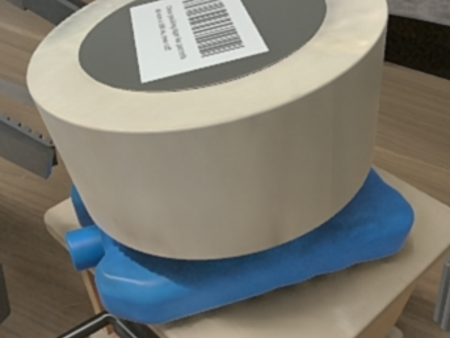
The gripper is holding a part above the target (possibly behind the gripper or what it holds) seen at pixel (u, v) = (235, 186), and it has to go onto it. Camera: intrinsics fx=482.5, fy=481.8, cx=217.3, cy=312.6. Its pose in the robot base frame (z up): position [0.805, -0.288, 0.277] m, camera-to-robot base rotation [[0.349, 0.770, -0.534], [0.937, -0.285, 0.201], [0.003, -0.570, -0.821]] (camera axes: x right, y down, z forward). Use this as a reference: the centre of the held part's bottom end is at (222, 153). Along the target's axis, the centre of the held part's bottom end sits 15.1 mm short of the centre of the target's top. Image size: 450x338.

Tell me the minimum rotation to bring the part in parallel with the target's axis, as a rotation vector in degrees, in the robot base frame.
[-8, 6, 0]
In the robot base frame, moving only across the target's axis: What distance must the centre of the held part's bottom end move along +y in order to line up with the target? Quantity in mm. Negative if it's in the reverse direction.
4.8
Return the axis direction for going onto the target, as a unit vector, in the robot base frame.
[0.00, 0.00, -1.00]
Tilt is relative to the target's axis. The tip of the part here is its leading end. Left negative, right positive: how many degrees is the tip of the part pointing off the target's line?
10°
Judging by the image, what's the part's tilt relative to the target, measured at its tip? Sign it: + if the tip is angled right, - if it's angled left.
10°
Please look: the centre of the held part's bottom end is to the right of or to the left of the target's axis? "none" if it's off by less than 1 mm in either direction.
left
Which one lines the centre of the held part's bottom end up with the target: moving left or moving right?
right
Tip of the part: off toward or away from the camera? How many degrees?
Toward, 3°
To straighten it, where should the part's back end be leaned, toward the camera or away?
It should be leaned toward the camera.
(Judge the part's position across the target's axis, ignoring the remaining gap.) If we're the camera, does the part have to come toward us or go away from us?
toward us
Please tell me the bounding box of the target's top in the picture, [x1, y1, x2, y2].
[68, 107, 416, 295]
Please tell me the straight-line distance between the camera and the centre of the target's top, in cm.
21.3 cm
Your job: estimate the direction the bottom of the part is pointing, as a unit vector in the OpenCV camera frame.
[0.16, 0.60, 0.78]
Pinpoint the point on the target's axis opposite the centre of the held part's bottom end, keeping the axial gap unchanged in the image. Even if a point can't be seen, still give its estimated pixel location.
(237, 156)
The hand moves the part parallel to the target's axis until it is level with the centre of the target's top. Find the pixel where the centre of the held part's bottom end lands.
(221, 182)
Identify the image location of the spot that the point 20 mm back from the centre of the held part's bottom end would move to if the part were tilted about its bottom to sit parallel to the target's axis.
(222, 107)
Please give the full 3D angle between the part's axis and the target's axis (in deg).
10
